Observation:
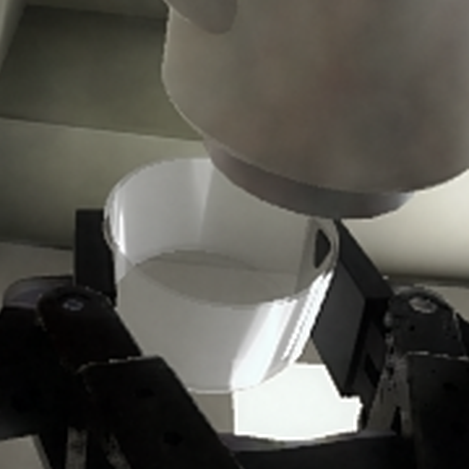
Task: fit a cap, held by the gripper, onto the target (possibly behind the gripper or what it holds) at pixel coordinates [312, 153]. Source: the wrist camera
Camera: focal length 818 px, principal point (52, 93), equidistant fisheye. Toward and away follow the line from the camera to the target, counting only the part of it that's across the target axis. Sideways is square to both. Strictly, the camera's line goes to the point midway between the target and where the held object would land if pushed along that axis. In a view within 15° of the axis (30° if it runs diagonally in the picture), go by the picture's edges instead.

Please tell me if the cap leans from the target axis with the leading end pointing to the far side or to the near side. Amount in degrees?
near side, 3°
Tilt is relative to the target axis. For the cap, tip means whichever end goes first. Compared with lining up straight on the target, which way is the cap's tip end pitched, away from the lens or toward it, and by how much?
Toward the lens, 3°
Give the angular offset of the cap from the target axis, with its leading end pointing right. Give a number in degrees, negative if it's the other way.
-1
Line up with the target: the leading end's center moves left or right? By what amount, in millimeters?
right, 13.2 mm
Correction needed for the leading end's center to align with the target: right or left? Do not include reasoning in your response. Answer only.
right
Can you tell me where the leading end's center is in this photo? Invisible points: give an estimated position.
(223, 222)
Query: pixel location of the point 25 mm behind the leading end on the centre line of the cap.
(203, 313)
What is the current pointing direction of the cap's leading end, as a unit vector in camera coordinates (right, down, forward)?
[0.03, -0.86, -0.51]
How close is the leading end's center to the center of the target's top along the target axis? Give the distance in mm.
18.3 mm
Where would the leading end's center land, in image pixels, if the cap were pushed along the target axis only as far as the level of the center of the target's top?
(240, 141)
